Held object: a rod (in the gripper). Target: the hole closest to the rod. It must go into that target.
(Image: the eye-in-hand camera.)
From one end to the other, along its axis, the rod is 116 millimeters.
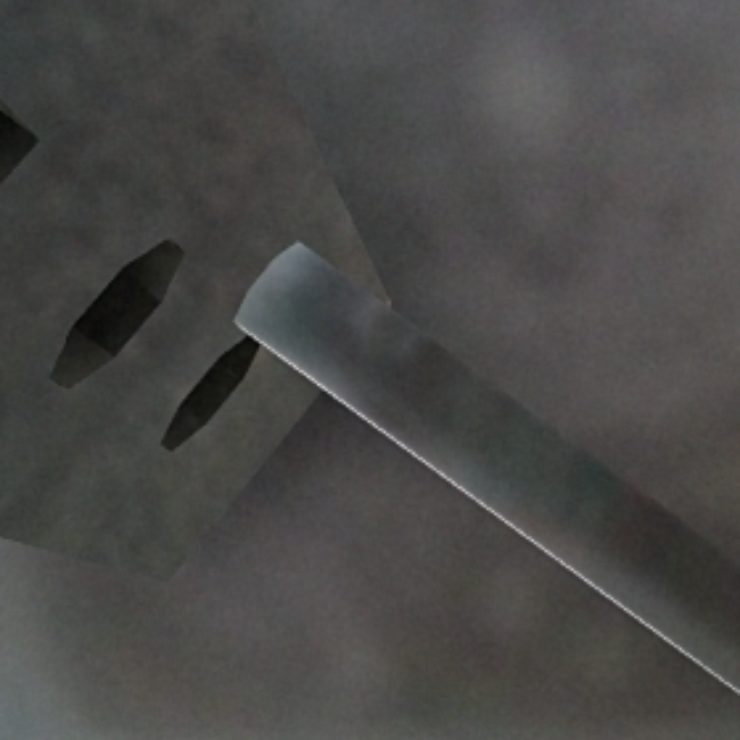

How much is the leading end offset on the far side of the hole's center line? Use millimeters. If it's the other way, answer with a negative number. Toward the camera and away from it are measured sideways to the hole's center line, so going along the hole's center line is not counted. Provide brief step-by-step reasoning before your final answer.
Leading end at [269, 284], hole at [118, 313]
Gap along the axis ≈ 3.6 mm
Pushed straight in, it lands at [206, 237]
Its miss has a component of 18.5 px further from the camera
Scale that way ≈ 6.66 px/mm
Offset = 18.5 / 6.66 = 2.8 mm
So: 2.8
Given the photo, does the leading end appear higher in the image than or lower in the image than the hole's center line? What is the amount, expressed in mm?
Higher, 4.8 mm
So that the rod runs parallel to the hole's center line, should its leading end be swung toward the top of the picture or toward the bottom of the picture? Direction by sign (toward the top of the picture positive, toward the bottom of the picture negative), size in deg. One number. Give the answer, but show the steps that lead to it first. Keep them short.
Leading end at [269, 284]
20 mm back along its center line: [630, 548]
If it were straight, that would be at [627, 552]
The difference has a component of 5.8 px toward the top of the picture
At about 23.36 px/mm, that's 5.8 / 23.36 = 0.2 mm
Its tail end leans asin(0.2 / 20) = 1° that way, so its leading end points toward the bottom of the picture
So: 1
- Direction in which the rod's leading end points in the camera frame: [-0.82, -0.57, 0.10]
